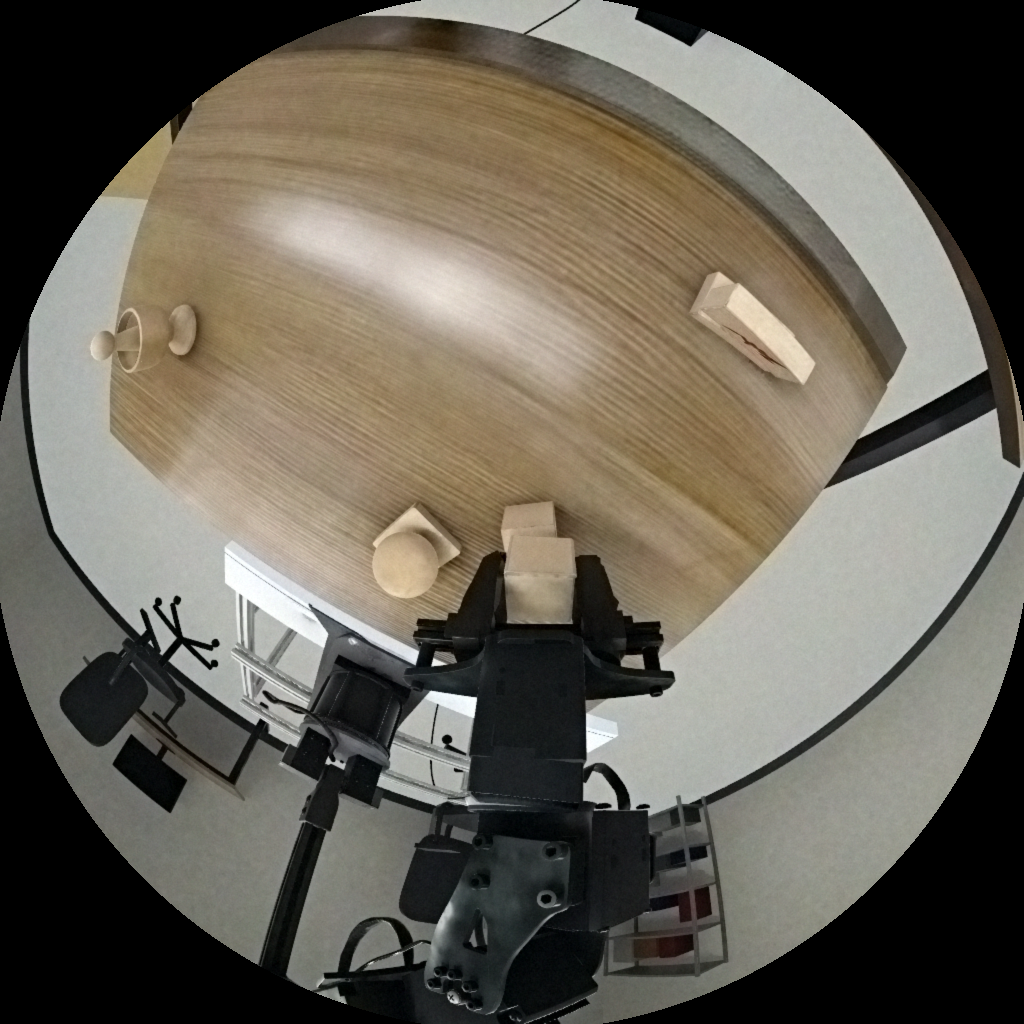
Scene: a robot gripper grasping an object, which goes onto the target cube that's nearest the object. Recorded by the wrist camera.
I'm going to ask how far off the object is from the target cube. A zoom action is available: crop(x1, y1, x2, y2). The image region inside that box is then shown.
crop(460, 490, 610, 640)
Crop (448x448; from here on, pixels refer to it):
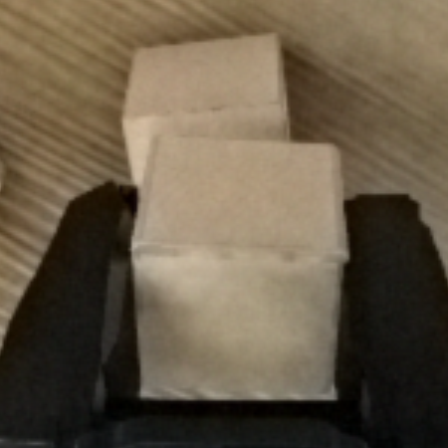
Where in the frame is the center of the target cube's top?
(211, 175)
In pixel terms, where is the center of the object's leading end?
(241, 214)
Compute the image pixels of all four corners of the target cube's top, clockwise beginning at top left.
(119, 119), (283, 101), (299, 228), (145, 243)
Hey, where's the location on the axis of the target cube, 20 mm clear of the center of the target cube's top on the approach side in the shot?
(208, 239)
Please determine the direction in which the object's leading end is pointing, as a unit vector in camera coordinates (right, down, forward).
[0.09, -0.48, 0.87]
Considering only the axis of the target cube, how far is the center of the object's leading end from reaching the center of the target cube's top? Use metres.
0.021 m
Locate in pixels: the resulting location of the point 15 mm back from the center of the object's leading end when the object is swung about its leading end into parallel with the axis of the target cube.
(240, 268)
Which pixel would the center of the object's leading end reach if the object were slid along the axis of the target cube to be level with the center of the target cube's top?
(242, 148)
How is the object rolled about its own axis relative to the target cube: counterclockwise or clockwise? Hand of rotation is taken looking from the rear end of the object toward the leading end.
clockwise
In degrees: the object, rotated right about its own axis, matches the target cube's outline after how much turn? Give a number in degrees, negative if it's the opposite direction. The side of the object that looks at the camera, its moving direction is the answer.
-11
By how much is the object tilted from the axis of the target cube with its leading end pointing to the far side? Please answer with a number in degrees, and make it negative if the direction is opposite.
-1
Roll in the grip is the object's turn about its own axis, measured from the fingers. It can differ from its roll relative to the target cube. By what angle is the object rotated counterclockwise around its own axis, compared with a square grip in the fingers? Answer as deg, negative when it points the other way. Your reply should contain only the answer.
-4
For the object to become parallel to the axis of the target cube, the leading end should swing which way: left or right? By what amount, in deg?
1° left
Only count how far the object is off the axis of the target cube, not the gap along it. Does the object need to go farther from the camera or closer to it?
Farther from the camera, by 6 mm.
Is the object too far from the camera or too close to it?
Too close to the camera, by 6 mm.
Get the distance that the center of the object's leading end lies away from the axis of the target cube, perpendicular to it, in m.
0.008
